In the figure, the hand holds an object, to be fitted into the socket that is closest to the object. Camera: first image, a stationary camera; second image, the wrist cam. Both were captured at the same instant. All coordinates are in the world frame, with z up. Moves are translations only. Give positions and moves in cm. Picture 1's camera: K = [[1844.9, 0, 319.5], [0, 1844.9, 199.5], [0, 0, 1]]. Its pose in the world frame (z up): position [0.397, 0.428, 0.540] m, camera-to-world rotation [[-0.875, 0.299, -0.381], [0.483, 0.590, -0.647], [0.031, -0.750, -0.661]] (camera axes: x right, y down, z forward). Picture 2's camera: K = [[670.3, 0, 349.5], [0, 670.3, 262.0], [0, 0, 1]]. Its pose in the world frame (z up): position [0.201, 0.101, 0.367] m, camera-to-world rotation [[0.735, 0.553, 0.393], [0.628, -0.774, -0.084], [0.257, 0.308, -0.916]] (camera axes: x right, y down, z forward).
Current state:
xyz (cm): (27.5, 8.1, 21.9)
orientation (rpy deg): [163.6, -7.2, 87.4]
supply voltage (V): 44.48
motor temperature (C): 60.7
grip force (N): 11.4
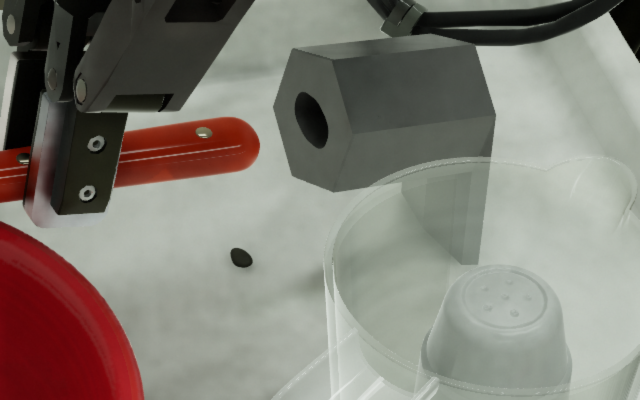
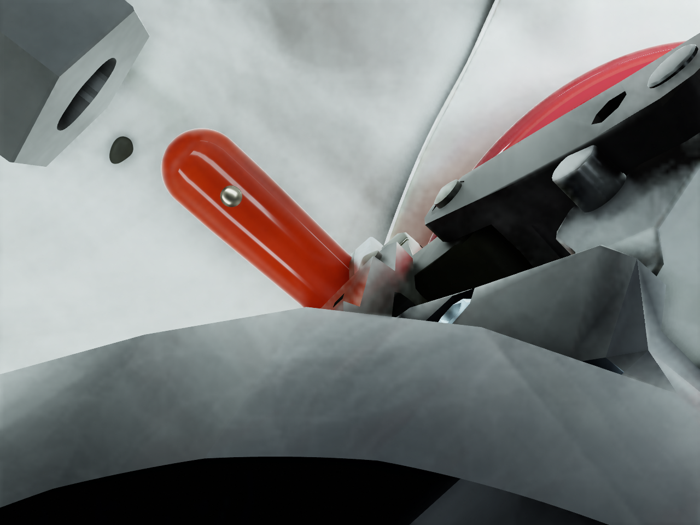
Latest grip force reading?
11.4 N

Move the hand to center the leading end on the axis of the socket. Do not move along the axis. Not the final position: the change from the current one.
(0.0, -0.3, 0.2)
